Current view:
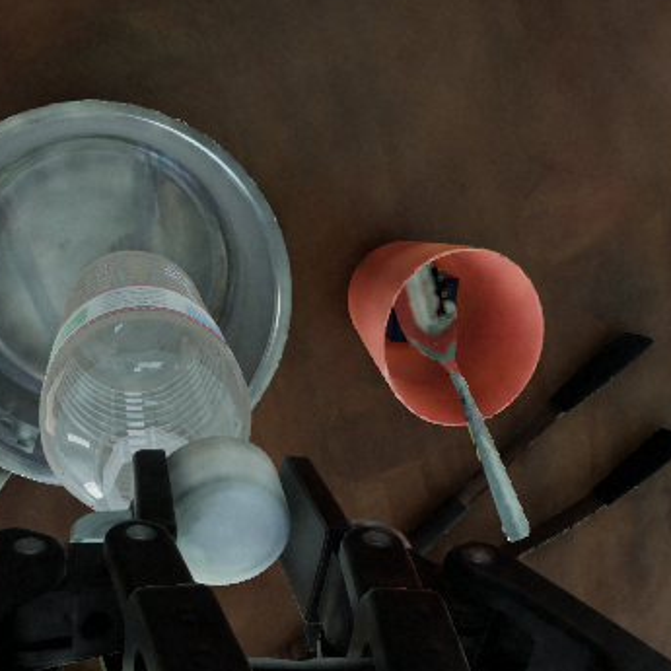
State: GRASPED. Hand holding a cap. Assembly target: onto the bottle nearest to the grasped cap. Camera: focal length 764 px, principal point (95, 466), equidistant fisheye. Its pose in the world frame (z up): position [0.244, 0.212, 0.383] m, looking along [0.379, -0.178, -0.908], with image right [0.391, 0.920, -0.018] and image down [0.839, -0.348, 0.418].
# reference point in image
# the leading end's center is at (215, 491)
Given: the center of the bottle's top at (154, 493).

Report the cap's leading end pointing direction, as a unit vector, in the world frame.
[-0.11, 0.03, -0.99]
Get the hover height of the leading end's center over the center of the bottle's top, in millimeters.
9.4 mm
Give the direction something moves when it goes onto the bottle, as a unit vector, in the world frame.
[0.00, 0.00, -1.00]
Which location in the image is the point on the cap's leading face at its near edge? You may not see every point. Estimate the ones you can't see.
(205, 436)
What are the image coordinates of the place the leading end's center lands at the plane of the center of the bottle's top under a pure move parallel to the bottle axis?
(210, 474)
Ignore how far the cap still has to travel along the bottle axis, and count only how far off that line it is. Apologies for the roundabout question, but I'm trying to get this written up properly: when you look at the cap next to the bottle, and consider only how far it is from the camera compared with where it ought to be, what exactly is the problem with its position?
It's too close to the camera
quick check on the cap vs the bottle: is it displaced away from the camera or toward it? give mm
toward the camera, 2.1 mm
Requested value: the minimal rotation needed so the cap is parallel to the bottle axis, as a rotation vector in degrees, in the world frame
[-2, -6, 0]
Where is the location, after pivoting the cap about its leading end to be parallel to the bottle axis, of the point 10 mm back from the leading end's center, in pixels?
(220, 512)
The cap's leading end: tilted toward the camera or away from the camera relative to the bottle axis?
Toward
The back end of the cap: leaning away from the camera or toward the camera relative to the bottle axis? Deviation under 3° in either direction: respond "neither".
Away
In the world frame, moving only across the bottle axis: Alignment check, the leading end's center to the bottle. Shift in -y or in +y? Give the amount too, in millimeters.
-y, 14.4 mm
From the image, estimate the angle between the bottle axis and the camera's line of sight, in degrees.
27°
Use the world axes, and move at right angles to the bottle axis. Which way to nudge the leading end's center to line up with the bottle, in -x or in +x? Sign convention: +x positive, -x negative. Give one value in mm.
-0.5
